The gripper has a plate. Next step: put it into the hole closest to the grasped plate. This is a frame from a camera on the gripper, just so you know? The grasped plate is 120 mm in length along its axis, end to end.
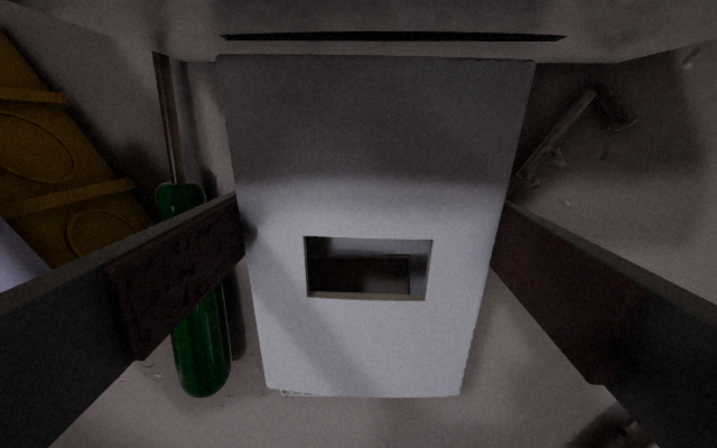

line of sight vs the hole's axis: 76°
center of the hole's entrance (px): (390, 36)
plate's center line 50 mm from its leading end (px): (367, 238)
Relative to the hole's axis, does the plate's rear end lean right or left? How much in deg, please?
left, 1°
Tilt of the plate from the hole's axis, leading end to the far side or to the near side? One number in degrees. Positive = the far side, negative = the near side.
-3
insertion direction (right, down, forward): [0.01, -0.94, -0.33]
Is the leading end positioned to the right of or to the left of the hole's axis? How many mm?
left, 3.8 mm
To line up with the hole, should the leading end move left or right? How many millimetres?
right, 3.8 mm
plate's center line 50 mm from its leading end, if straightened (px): (369, 242)
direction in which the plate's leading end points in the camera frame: [0.02, -0.92, -0.39]
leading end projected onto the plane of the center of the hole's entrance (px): (374, 39)
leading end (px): (374, 56)
